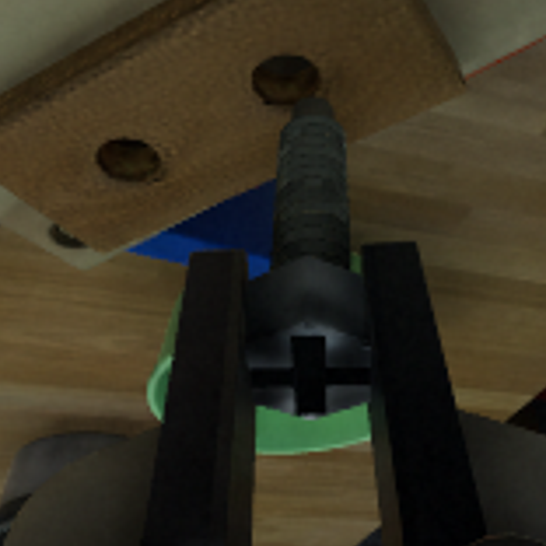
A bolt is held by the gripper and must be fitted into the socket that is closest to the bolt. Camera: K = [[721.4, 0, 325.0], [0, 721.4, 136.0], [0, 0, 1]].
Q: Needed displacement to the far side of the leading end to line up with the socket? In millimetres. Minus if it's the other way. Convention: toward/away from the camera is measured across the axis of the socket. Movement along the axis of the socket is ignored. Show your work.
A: Leading end at (312, 112), socket at (286, 82)
Gap along the axis ≈ 7.9 mm
Pushed straight in, it lands at (310, 82)
Its miss has a component of 1.3 px to the far side
Scale that way ≈ 4.23 px/mm
Offset = 1.3 / 4.23 = 0.3 mm
Final answer: -0.3

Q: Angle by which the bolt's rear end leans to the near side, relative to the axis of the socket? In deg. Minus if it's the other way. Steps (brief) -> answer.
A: If it were straight, the bolt would be seen about 43° from end-on
It's seen about 37° from end-on
Its rear end leans 43 - 37 = 6° to the near side, so its leading end points to the far side
Final answer: 6
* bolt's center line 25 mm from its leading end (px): (311, 216)
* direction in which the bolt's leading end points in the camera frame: [-0.01, -0.63, 0.78]
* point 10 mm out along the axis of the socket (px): (288, 121)
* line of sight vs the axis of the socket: 41°
